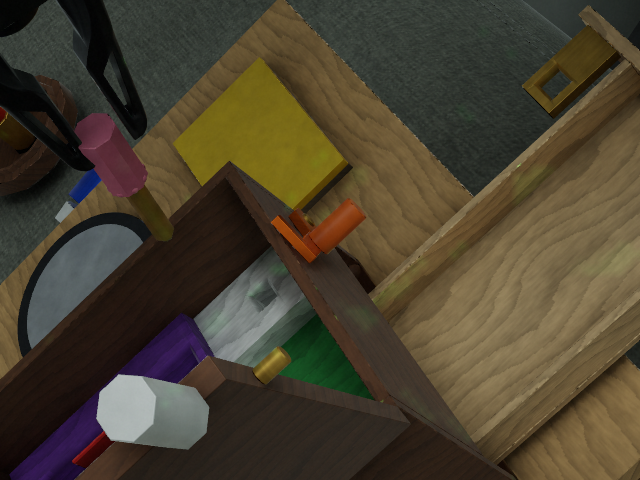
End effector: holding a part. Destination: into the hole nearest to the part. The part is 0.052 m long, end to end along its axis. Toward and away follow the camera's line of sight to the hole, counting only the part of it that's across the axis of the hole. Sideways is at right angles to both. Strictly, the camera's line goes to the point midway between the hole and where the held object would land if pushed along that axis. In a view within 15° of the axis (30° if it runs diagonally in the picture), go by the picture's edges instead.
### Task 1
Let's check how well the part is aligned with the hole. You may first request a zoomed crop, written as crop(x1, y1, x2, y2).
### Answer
crop(30, 140, 310, 420)
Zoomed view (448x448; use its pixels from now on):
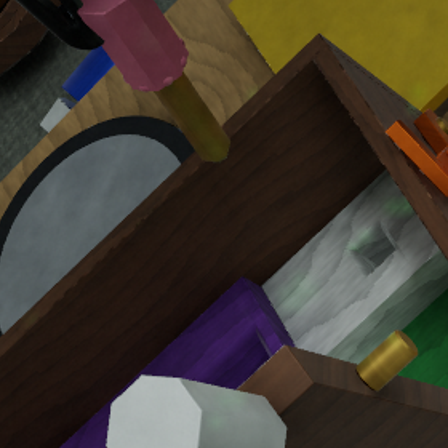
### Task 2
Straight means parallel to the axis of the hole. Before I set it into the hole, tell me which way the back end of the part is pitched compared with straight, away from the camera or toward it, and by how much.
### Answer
Toward the camera by 10°
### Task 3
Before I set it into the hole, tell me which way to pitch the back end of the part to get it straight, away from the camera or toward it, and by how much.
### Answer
Away from the camera by 10°
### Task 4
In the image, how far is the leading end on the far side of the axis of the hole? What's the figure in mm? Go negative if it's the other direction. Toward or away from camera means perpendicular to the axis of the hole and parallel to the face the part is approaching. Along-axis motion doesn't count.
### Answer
-6
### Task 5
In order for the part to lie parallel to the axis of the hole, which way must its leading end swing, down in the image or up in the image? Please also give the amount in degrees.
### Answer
up, 13 deg
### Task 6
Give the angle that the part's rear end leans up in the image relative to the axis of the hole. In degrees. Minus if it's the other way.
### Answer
+13
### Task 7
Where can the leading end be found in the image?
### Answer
[219, 154]
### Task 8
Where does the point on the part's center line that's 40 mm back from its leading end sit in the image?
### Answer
[130, 27]
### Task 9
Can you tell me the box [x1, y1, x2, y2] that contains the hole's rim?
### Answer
[348, 220, 396, 275]
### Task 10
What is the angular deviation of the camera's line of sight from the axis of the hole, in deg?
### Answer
43 deg
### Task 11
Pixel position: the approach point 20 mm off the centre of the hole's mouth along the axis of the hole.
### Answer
[312, 208]
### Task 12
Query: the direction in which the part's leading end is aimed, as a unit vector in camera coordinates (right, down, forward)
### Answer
[0.27, 0.51, 0.81]
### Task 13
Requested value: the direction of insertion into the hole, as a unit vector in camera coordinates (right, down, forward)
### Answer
[0.53, 0.41, 0.74]
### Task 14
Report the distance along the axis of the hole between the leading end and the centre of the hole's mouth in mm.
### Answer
53 mm
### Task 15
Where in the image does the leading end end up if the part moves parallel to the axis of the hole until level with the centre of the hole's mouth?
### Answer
[386, 265]
